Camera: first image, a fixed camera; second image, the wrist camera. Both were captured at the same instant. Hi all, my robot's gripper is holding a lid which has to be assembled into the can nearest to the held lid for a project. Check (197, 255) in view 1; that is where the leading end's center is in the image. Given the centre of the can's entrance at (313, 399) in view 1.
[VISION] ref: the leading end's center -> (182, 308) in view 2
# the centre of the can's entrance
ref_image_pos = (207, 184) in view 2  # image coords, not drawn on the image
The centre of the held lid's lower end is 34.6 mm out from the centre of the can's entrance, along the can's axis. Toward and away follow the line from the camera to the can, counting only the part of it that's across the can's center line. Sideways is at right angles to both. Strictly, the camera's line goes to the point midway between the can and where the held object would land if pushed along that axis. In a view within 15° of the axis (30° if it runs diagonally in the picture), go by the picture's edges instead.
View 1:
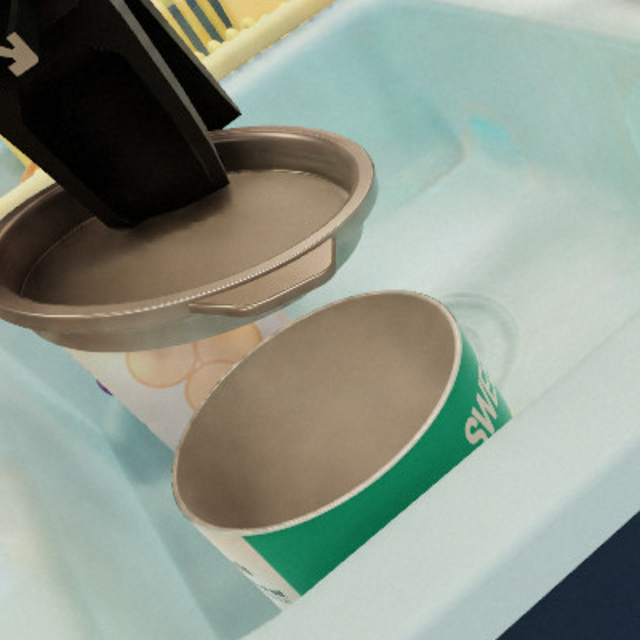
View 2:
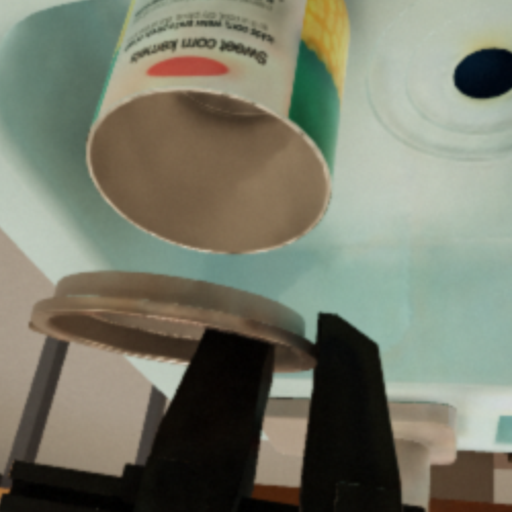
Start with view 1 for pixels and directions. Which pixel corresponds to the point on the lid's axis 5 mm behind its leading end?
(186, 227)
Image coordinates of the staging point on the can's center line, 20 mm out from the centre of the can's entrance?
(250, 321)
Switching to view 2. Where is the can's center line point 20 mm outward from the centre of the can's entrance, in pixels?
(192, 253)
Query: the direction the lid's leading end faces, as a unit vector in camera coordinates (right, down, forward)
[0.14, -0.98, 0.16]
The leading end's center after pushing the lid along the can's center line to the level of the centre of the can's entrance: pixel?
(208, 184)
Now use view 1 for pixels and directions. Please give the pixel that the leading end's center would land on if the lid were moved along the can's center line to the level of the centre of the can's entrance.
(312, 399)
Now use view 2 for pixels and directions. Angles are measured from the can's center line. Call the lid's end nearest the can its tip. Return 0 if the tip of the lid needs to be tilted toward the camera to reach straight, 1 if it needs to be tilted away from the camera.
1
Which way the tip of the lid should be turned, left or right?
It should be turned to the right.
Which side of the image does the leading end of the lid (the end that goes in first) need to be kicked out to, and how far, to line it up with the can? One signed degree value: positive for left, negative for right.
-3°
